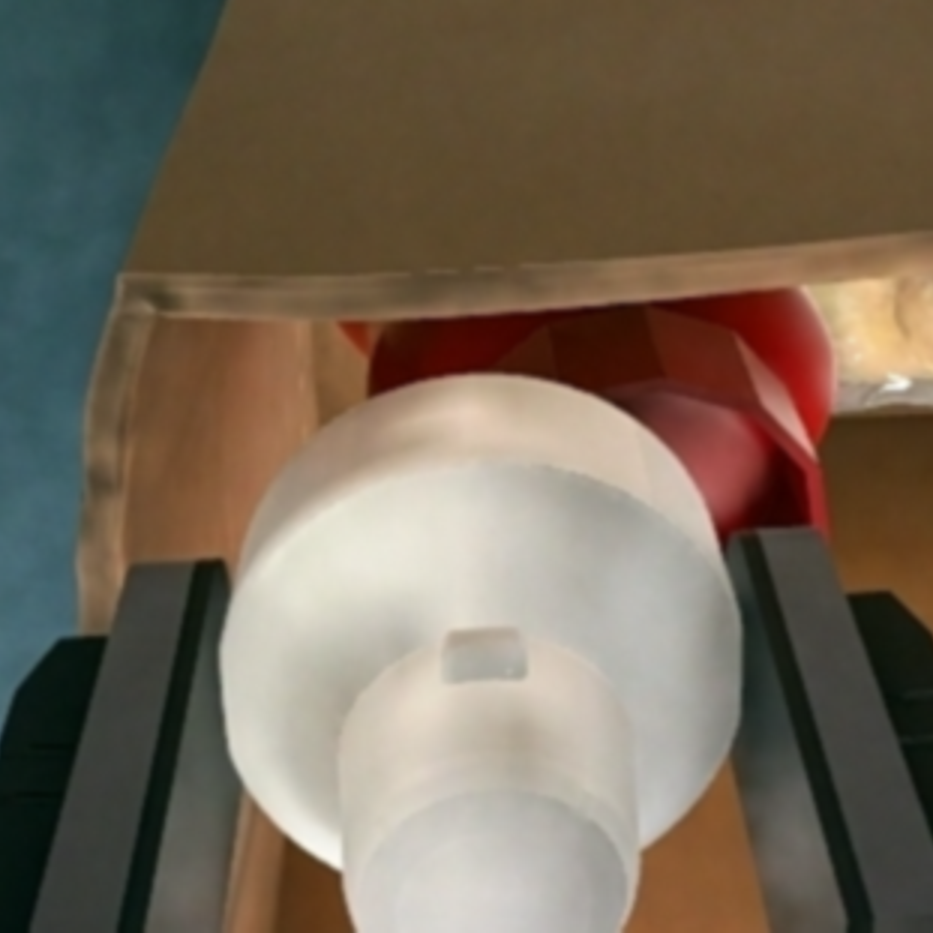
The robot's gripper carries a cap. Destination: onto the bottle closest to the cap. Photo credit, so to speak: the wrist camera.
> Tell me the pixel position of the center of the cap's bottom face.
(481, 587)
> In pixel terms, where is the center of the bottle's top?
(641, 544)
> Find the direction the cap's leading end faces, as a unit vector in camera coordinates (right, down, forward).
[-0.08, -0.34, 0.94]
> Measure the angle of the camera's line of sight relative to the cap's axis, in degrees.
34
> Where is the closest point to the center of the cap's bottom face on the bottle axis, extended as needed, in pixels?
(651, 588)
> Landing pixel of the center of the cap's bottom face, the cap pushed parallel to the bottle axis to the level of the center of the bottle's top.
(478, 542)
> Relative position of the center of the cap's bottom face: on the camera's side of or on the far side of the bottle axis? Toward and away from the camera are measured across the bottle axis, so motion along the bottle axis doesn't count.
camera's side
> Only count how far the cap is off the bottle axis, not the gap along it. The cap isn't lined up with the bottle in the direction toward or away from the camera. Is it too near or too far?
Too near
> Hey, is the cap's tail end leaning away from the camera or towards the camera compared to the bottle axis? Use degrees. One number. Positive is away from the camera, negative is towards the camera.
-6
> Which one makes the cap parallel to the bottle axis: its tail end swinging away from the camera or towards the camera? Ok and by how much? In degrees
6° away
